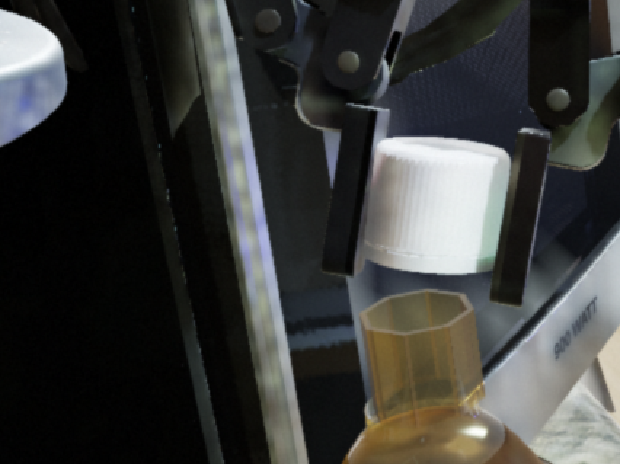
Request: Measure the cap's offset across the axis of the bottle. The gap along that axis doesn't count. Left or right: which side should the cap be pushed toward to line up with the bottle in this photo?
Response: left

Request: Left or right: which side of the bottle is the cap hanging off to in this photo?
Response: right

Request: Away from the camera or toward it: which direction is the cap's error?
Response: Away from the camera.

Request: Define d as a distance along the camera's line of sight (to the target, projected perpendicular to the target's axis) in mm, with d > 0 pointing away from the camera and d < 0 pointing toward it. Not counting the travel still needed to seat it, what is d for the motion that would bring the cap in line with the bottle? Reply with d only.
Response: -2.2

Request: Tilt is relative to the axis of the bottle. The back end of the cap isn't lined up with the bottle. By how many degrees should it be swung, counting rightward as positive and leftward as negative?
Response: -12°

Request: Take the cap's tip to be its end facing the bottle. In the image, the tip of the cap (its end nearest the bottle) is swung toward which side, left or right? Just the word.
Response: left

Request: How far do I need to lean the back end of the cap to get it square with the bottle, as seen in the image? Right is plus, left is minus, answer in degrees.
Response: -12°

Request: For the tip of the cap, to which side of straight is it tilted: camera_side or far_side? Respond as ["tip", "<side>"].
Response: ["tip", "camera_side"]
